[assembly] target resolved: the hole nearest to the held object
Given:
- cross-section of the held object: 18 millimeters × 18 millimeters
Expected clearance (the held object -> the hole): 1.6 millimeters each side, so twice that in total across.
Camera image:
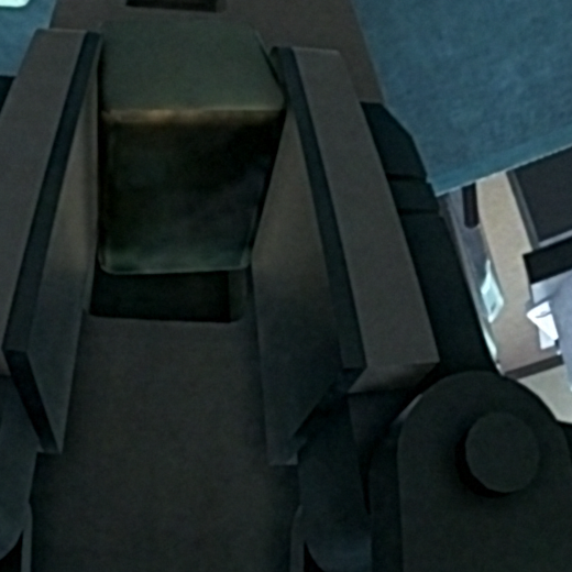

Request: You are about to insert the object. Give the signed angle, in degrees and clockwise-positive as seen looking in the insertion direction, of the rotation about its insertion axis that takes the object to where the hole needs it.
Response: +7°

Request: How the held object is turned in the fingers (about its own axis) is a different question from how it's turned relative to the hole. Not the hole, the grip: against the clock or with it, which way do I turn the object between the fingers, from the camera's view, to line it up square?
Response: with

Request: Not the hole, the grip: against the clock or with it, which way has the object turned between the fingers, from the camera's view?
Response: against

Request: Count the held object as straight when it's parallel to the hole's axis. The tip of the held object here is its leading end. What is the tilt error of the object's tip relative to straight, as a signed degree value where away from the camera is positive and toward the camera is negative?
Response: -11°

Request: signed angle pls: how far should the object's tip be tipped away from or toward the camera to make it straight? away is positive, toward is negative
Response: +11°
